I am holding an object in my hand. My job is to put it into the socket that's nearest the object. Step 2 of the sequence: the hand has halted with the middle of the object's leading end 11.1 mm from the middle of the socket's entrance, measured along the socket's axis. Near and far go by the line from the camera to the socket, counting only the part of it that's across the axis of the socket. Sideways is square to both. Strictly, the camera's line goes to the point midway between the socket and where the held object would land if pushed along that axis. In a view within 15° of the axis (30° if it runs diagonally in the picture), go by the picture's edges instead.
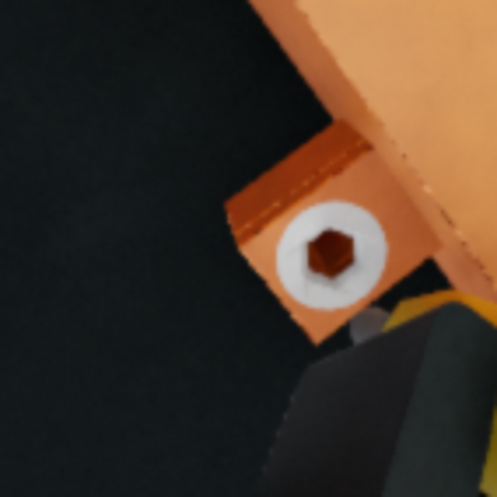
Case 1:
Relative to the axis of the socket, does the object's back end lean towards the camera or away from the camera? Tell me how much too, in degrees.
6 degrees towards
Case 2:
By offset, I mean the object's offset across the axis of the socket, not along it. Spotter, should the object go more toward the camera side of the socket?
Yes
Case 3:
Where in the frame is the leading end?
[358, 321]
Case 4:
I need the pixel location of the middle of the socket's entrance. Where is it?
[332, 256]
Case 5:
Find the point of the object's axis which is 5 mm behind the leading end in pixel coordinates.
[373, 329]
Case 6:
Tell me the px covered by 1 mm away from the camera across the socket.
7.0
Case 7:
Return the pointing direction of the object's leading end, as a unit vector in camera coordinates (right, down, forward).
[-0.40, 0.04, 0.91]
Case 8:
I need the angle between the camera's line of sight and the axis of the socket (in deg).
22
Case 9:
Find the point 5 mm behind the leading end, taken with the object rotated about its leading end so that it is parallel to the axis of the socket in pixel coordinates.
[368, 337]
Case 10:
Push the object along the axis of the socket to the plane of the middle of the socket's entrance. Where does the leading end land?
[340, 289]
